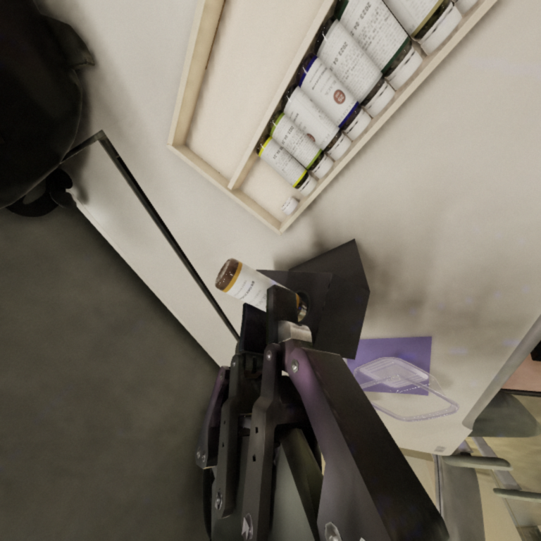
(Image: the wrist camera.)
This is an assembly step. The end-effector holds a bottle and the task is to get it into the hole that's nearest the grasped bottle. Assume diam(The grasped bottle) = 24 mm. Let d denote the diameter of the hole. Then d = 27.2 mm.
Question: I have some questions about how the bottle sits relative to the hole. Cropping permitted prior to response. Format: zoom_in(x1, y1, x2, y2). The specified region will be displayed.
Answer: zoom_in(180, 230, 370, 420)
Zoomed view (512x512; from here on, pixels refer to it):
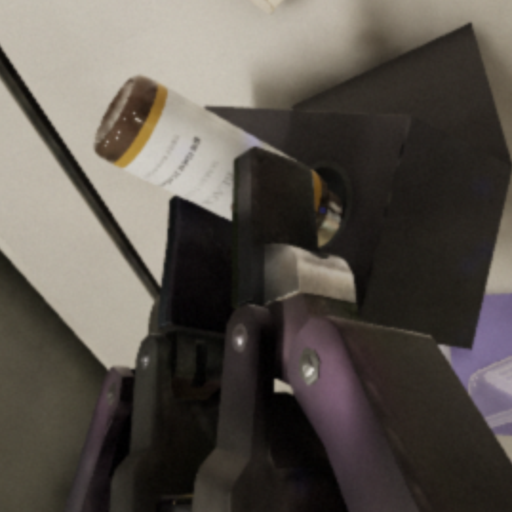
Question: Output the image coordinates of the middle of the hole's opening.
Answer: (318, 204)
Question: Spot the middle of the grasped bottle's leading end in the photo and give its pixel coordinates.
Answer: (320, 219)
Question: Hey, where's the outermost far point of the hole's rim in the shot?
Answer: (294, 197)
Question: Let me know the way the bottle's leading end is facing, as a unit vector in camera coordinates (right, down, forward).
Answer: [0.79, 0.47, 0.39]
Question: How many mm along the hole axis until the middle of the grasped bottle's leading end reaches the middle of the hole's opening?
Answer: 11.9 mm
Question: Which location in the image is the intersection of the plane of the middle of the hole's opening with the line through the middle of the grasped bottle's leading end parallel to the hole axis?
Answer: (348, 227)
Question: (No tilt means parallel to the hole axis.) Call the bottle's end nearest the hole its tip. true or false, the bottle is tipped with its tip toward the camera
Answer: true
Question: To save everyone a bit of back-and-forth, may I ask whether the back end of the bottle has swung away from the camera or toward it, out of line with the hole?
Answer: Away
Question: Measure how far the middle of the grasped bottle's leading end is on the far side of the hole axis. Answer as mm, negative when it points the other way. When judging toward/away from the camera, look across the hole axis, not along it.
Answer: -16.8
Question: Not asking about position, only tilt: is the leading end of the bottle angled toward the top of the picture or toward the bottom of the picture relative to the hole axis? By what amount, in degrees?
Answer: Down, 9°
